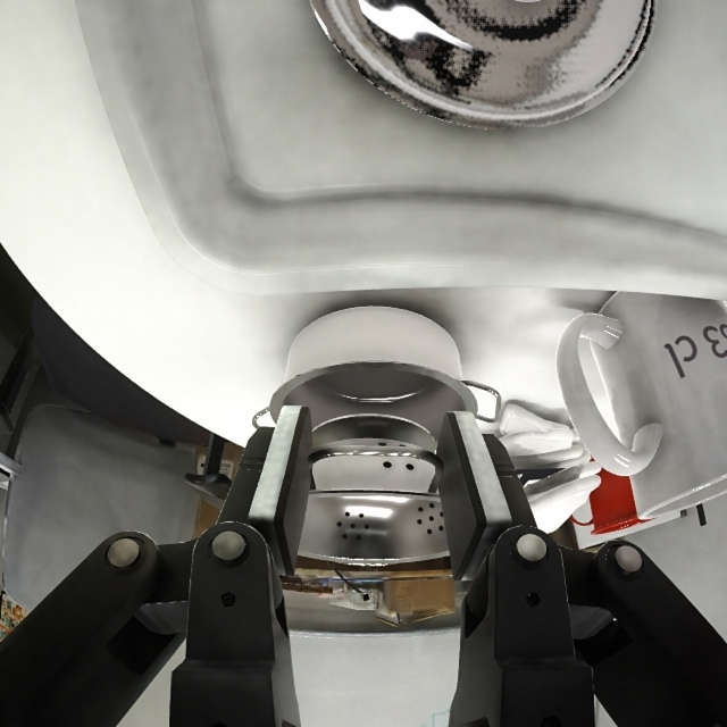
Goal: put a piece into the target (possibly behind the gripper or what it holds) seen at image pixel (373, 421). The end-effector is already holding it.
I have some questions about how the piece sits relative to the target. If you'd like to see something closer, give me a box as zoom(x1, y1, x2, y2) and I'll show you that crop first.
zoom(80, 270, 500, 690)
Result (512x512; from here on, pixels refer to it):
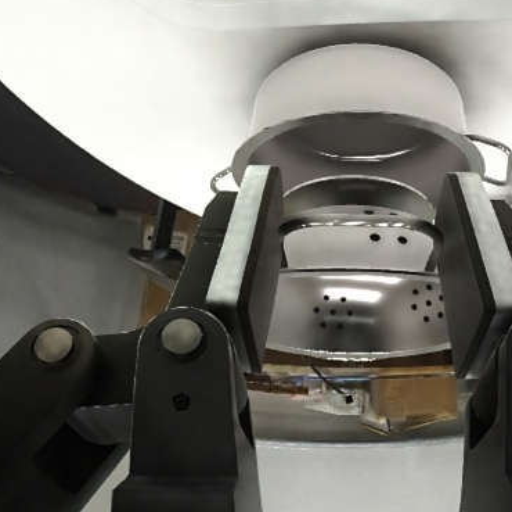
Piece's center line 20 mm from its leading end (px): x=353, y=270
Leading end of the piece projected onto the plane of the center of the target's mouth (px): x=354, y=172
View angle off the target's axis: 64°
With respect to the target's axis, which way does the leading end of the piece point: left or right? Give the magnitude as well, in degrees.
0°
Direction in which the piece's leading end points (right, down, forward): [0.02, -0.74, 0.67]
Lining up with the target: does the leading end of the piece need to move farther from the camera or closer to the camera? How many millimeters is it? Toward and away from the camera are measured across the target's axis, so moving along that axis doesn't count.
10 mm farther
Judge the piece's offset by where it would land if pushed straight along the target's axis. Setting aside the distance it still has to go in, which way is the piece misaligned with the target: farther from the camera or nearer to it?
Nearer
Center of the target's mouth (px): x=358, y=184
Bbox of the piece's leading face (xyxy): [275, 175, 433, 251]
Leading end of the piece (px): x=354, y=219
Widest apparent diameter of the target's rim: 227 px
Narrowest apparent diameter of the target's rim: 103 px
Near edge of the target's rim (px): x=358, y=120
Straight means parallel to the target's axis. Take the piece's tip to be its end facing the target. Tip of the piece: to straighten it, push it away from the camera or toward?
Toward
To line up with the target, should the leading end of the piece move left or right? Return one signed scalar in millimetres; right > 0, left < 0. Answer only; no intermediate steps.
1
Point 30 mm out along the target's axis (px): x=357, y=257
